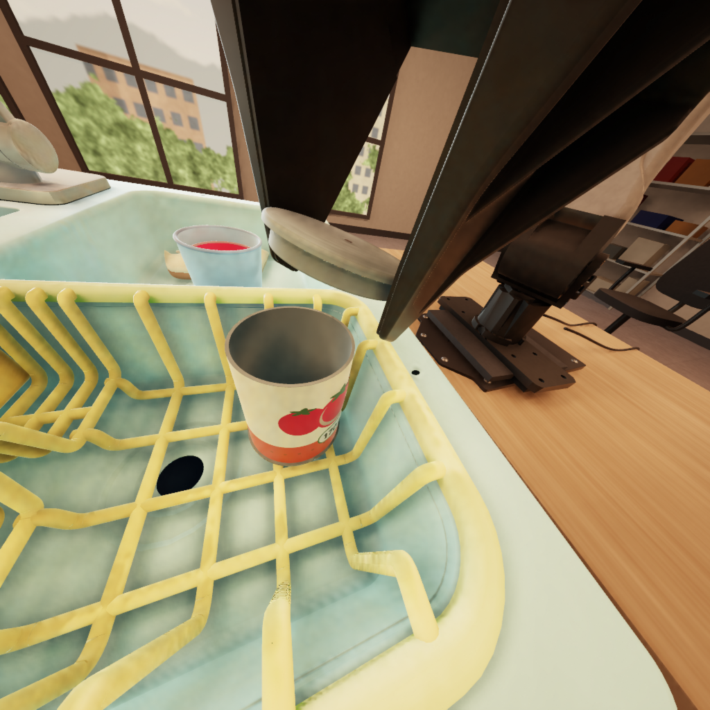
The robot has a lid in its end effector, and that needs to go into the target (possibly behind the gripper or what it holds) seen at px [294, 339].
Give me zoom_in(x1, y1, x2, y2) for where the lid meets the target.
zoom_in(220, 150, 500, 430)
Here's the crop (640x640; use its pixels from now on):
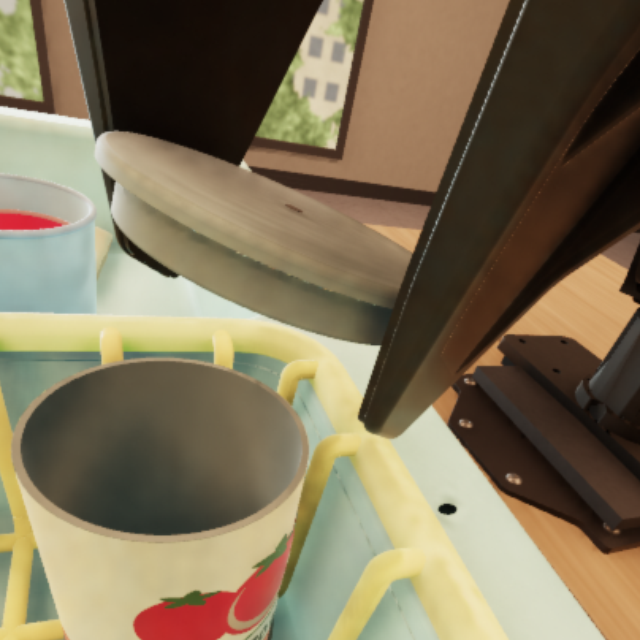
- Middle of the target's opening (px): [170, 433]
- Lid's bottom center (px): [275, 267]
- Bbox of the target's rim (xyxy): [20, 362, 300, 535]
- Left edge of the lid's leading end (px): [113, 205]
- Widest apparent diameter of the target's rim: 280 px
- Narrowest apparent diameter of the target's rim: 173 px
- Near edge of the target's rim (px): [153, 537]
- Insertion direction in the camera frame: [-0.18, 0.73, 0.66]
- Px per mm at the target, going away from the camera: 4.0
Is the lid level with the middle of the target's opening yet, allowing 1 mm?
No
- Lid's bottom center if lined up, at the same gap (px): [171, 263]
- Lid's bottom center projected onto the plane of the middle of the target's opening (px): [253, 425]
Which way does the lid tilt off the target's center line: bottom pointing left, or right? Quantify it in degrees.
Left, 12 degrees
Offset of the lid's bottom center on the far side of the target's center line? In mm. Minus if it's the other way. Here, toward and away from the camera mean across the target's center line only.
3.9
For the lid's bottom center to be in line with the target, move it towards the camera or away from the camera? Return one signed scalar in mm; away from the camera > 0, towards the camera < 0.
-3.9
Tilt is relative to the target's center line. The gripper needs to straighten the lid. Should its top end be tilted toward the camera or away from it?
toward
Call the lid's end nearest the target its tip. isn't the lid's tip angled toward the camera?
yes
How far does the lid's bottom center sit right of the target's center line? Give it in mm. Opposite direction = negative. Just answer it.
13.0
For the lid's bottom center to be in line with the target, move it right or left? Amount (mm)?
Left, 13.0 mm
